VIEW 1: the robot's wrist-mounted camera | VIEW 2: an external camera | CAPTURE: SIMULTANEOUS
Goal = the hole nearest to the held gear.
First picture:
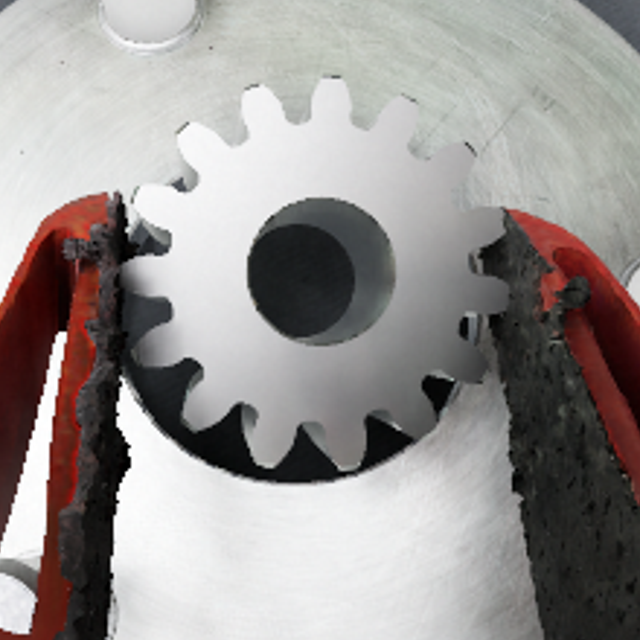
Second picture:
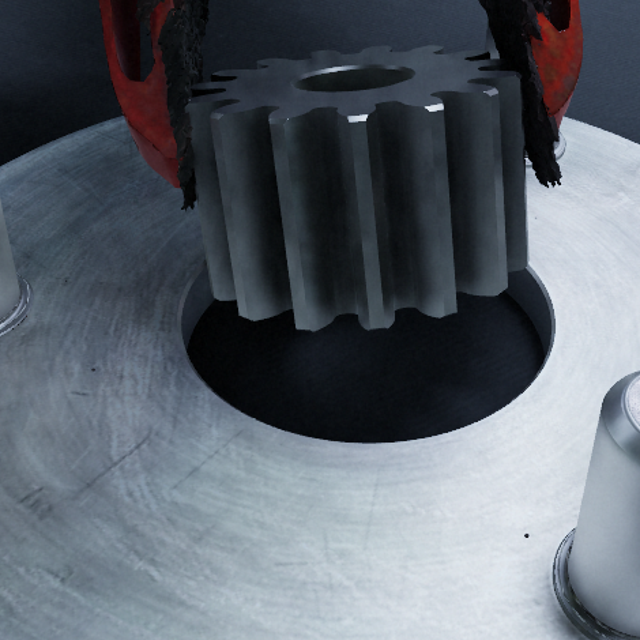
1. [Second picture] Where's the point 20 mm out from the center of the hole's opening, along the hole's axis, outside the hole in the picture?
(373, 183)

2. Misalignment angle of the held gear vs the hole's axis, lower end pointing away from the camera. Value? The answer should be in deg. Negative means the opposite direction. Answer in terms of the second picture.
-14

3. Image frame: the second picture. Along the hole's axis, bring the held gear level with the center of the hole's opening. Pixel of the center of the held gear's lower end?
(370, 308)

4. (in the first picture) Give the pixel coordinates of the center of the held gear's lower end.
(297, 281)

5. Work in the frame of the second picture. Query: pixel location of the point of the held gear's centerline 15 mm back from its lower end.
(360, 155)

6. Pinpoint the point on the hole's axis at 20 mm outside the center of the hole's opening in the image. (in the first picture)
(298, 254)

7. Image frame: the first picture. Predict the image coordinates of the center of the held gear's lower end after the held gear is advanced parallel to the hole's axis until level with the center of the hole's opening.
(296, 297)

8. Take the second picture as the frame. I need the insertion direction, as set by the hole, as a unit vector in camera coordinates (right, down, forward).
[-0.08, 0.82, 0.56]

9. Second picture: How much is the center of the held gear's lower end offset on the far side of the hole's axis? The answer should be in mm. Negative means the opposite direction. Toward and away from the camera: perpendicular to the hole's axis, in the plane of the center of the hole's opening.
-0.5

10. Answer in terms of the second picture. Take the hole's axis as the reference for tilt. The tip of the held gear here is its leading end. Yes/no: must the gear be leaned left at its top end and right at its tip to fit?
no

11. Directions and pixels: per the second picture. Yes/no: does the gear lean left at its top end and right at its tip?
yes

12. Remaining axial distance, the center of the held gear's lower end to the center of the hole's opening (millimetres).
7.7 mm

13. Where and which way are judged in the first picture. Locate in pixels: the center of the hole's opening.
(296, 300)

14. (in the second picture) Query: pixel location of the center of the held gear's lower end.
(371, 263)

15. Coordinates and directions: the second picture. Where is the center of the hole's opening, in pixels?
(369, 306)
